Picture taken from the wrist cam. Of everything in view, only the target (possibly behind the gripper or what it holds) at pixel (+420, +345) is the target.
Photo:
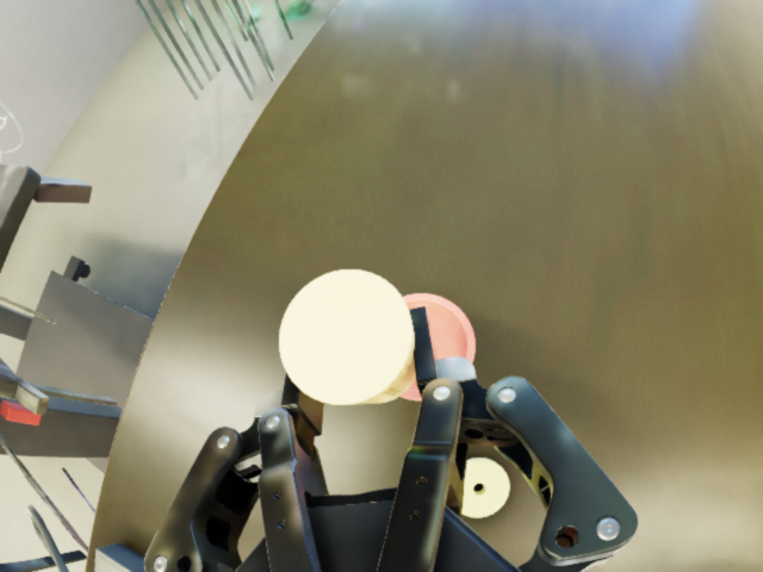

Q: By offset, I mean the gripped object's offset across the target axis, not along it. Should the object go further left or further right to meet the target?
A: right
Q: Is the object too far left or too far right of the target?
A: left
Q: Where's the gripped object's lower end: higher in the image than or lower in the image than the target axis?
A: lower
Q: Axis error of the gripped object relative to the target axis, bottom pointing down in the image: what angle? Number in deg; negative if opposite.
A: 2
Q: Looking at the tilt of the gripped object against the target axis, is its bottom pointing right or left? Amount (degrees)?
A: right, 5°
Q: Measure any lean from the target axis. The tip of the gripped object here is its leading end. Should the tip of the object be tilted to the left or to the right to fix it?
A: The tip should be tilted to the left.
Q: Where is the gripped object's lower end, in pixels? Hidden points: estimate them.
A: (377, 361)
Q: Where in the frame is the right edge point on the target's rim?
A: (467, 343)
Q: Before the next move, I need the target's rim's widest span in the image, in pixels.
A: 93 px
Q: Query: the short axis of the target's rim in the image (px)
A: 90 px
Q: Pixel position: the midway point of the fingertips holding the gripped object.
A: (364, 334)
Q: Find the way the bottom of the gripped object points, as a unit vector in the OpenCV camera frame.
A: [0.21, 0.35, 0.91]
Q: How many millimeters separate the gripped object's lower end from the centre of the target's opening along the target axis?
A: Unclear when looking along the axis: probably 0 to 21 mm. A look from the side would settle it.
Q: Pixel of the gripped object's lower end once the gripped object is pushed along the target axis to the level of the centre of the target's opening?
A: (382, 366)
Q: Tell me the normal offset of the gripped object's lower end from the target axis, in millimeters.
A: 22 mm
